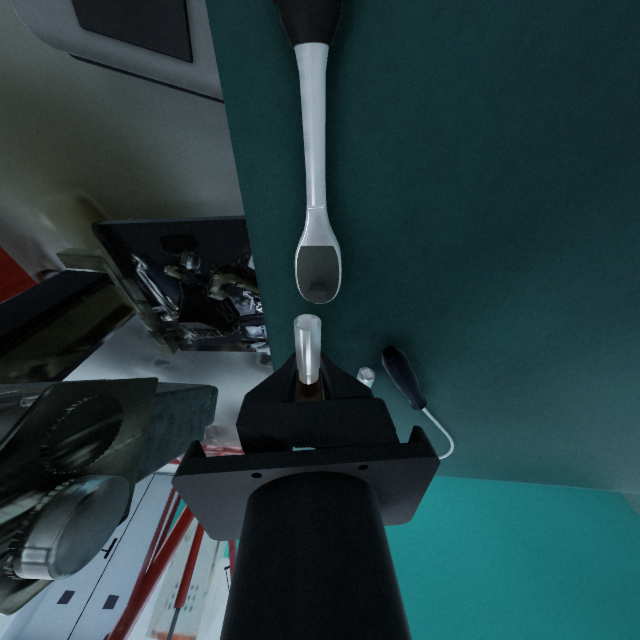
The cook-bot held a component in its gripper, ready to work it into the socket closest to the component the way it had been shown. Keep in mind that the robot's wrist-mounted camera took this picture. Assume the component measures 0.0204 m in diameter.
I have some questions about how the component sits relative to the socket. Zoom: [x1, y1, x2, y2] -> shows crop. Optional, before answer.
[250, 290, 360, 400]
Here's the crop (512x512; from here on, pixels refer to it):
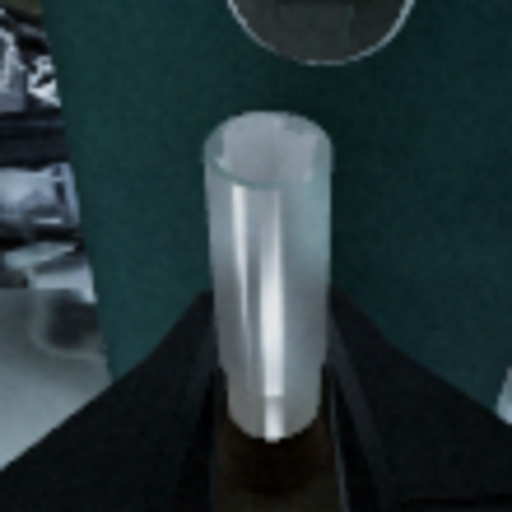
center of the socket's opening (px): (272, 444)
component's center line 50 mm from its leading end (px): (269, 214)
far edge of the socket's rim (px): (272, 395)
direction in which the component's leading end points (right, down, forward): [-0.02, 0.80, 0.60]
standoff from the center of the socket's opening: 1.0 mm
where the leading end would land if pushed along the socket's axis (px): (273, 406)

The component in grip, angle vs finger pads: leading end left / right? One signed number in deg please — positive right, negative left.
-1

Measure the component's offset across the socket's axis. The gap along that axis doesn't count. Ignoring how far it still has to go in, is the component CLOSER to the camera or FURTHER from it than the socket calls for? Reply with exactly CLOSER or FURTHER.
FURTHER

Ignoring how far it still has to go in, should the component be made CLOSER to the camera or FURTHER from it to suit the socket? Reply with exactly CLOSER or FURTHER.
CLOSER

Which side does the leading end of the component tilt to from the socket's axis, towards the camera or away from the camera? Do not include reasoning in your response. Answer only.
towards

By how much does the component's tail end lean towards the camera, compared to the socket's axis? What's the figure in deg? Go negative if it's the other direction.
-5
